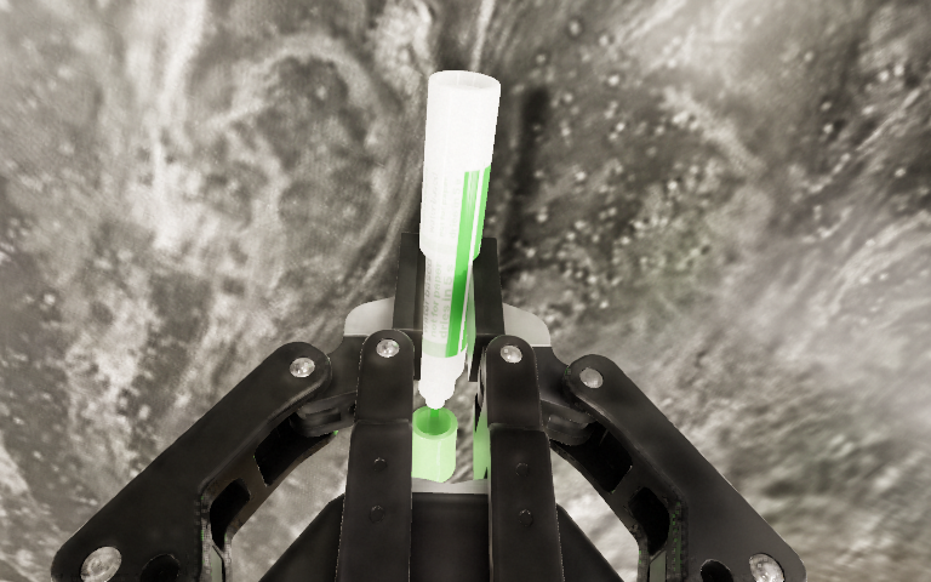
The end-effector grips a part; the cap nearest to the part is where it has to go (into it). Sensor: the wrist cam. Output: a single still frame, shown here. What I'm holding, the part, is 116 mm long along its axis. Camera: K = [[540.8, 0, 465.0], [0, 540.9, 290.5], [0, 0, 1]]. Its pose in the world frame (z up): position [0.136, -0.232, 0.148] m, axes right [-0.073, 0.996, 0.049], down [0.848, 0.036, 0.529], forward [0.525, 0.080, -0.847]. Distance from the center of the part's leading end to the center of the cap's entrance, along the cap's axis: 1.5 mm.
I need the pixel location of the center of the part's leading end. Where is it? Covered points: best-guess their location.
(434, 413)
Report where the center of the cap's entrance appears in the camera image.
(433, 421)
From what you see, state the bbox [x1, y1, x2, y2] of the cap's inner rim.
[415, 409, 451, 435]
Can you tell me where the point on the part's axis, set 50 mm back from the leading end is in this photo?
(444, 303)
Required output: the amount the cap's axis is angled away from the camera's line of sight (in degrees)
45 degrees
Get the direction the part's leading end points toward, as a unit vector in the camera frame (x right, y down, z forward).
[-0.10, 0.80, 0.59]
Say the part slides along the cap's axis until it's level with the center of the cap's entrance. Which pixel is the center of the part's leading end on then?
(434, 416)
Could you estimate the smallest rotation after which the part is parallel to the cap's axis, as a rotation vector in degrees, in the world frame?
[0, -5, 0]
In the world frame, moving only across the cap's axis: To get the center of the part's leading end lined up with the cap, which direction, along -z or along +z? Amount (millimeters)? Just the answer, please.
+z, 2.5 mm
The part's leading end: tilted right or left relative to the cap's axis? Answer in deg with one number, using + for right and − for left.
-1
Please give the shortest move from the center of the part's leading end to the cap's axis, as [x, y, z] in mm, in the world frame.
[0.0, -0.1, 2.5]
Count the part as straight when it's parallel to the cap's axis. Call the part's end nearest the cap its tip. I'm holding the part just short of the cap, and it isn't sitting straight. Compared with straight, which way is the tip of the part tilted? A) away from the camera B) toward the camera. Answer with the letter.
A
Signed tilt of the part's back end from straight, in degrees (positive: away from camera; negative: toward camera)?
-5°
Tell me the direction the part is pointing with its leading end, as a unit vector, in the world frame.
[1.00, -0.02, -0.08]
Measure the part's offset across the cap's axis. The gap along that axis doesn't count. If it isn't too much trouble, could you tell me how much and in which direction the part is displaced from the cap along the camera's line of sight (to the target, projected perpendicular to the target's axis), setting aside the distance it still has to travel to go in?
2.5 mm away from the camera
